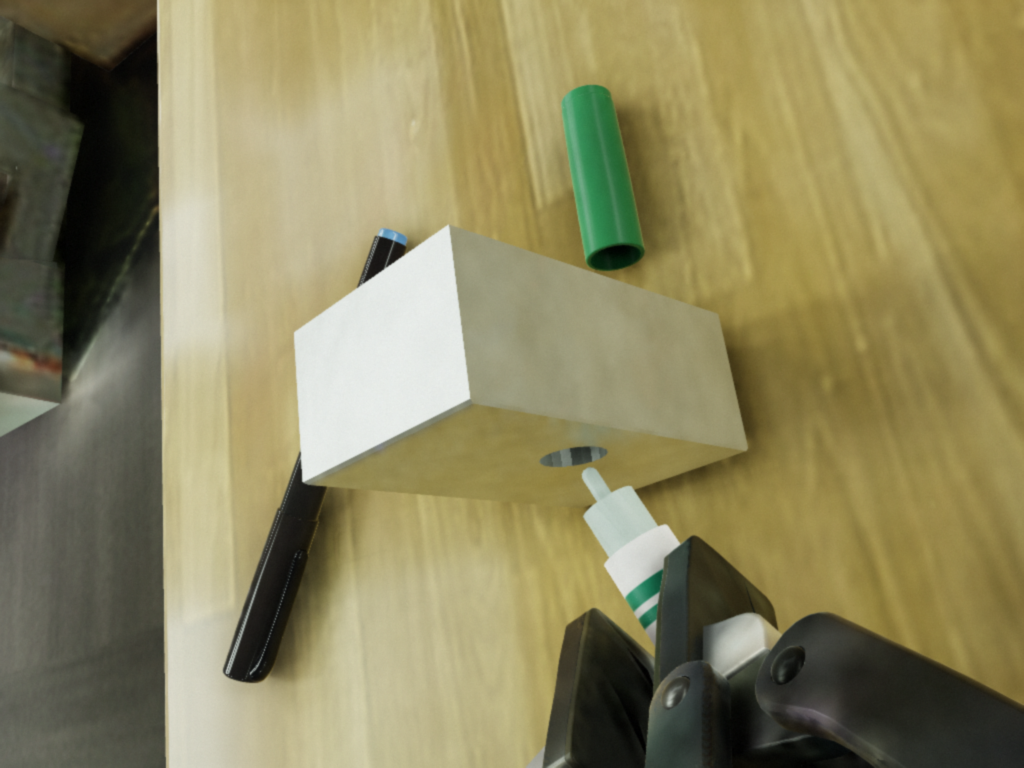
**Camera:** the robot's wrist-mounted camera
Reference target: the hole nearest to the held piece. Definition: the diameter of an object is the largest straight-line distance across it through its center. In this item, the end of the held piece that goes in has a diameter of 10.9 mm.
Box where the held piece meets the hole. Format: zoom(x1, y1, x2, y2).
zoom(500, 370, 730, 600)
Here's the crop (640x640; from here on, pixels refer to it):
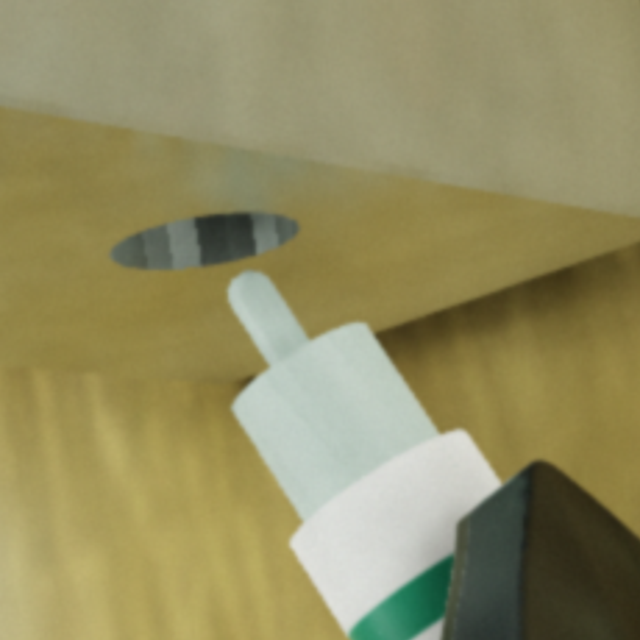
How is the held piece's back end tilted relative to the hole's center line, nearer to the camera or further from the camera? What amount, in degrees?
2° nearer
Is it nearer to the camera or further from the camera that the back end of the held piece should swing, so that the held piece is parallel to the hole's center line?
further
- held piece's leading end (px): (238, 274)
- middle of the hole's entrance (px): (204, 242)
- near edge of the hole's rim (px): (200, 216)
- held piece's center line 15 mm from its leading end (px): (356, 454)
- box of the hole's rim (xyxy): [110, 212, 298, 269]
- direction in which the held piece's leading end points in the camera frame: [-0.50, -0.78, 0.36]
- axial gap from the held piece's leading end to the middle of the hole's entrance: 2.8 mm
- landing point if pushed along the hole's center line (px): (232, 236)
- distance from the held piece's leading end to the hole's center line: 2.0 mm
